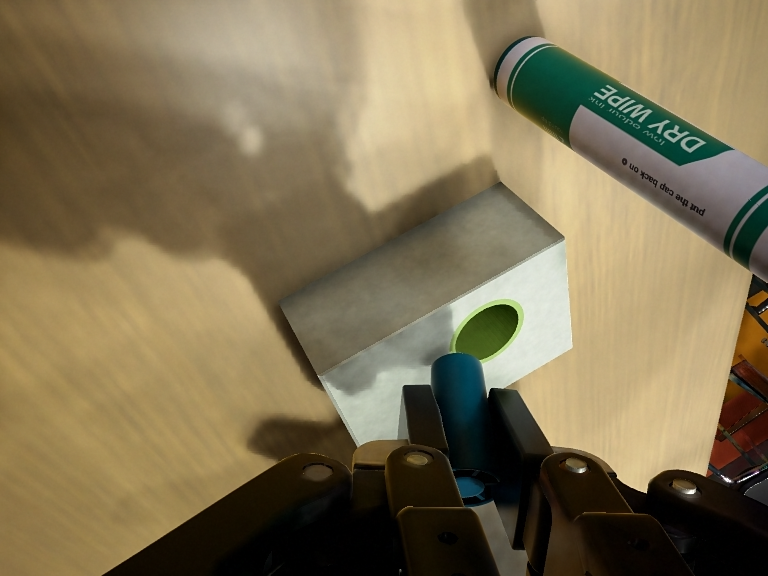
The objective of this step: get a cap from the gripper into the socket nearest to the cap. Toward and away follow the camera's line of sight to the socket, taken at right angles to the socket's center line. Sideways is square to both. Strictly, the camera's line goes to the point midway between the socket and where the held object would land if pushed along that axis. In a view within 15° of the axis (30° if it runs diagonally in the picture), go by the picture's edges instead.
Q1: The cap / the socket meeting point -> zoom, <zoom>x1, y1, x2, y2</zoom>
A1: <zoom>300, 226, 650, 576</zoom>
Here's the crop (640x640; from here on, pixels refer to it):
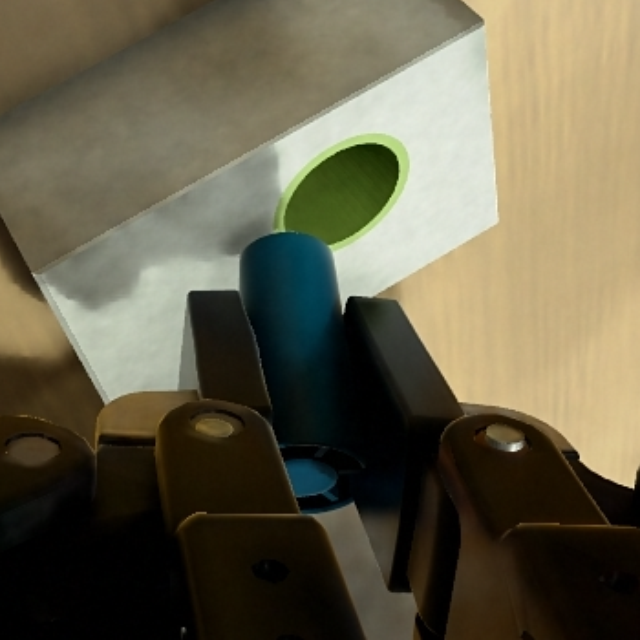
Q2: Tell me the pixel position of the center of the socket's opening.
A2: (342, 196)
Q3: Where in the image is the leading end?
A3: (286, 260)
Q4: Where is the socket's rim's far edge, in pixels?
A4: (364, 226)
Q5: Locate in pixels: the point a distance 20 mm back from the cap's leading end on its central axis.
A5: (293, 376)
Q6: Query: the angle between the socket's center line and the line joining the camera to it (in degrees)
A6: 55.3
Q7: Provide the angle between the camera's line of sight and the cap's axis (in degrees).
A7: 51.2
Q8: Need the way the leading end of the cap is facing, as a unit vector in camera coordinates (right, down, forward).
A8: [0.03, -0.70, 0.72]
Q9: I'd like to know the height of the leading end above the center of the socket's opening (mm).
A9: 7.5
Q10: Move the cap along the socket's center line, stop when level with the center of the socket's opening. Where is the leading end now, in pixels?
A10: (261, 227)
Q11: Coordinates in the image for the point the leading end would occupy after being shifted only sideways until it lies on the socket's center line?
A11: (369, 228)
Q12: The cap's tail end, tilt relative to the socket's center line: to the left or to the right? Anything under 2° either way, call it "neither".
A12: left
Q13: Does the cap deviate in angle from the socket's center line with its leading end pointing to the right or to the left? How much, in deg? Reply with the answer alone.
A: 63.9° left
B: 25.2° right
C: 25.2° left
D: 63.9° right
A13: B
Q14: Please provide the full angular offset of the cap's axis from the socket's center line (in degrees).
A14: 27.5
